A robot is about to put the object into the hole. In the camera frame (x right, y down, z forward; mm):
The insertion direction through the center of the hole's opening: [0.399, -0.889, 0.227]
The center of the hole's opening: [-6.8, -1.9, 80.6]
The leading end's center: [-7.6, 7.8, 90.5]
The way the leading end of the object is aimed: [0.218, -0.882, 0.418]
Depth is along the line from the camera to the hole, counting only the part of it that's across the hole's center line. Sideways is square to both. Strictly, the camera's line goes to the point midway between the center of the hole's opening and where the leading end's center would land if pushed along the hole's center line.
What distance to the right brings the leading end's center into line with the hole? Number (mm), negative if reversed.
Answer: -4.0
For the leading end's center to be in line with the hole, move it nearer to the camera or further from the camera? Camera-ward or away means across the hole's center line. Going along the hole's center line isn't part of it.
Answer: Nearer
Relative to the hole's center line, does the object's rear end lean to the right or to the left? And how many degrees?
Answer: Right, 9°
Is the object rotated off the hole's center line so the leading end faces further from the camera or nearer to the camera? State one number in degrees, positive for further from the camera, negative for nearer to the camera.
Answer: 13
